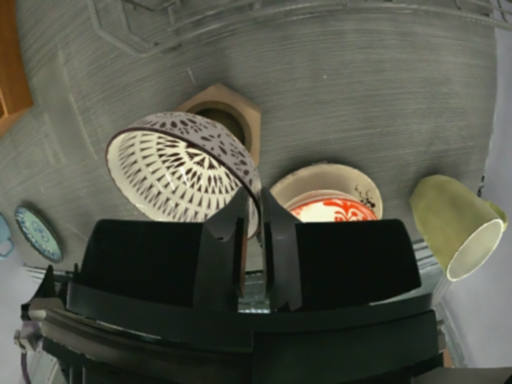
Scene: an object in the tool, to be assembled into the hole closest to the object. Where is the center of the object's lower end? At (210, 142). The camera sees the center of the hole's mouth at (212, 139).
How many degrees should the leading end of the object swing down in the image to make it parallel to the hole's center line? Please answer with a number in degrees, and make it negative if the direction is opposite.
19
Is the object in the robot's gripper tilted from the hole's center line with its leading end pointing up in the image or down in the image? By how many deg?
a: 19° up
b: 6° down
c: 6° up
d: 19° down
a
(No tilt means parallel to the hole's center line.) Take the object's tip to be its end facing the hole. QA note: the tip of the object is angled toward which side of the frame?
Right
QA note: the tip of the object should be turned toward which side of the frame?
Left
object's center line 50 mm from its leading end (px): (182, 188)
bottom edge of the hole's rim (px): (215, 168)
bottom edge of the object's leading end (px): (216, 163)
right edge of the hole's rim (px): (245, 139)
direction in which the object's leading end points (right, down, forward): [0.26, -0.76, 0.60]
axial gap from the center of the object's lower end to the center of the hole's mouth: 10.0 mm
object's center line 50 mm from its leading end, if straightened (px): (192, 169)
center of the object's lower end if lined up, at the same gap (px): (210, 143)
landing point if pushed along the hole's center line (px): (212, 138)
